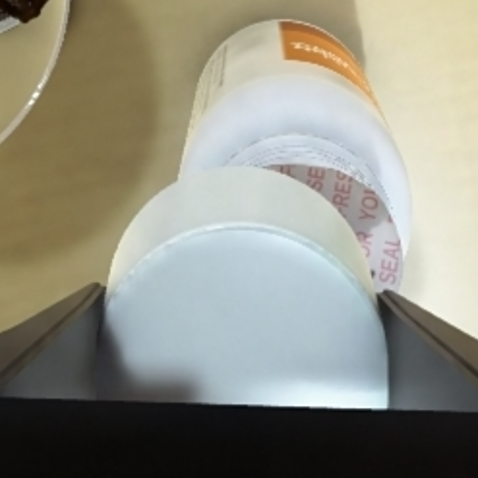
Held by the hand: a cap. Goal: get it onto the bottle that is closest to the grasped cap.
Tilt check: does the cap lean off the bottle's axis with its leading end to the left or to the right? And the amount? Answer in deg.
1° left

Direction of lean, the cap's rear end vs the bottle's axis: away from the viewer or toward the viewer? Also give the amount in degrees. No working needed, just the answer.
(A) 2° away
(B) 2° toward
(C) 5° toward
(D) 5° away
D

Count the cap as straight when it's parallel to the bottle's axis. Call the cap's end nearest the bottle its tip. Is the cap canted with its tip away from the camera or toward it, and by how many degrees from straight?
Tip toward the camera, 5°

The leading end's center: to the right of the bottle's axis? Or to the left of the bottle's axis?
Left

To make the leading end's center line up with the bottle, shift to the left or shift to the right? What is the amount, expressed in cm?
1.06 cm right

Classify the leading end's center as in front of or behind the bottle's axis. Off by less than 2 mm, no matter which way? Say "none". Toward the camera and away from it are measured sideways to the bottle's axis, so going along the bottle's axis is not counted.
none

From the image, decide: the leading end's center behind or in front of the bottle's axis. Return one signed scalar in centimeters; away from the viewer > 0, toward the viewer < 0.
-0.15

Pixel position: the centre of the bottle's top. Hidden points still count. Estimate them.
(299, 264)

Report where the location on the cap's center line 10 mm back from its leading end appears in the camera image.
(240, 342)

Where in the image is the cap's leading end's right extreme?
(373, 296)

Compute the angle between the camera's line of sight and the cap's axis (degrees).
33

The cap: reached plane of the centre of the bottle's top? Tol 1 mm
No

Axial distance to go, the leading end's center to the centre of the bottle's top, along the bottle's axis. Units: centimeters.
1.40 cm

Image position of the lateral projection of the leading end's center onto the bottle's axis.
(304, 308)

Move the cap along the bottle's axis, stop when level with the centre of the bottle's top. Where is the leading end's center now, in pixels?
(241, 256)

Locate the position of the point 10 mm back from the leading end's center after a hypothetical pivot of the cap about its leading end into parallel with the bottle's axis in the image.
(239, 335)
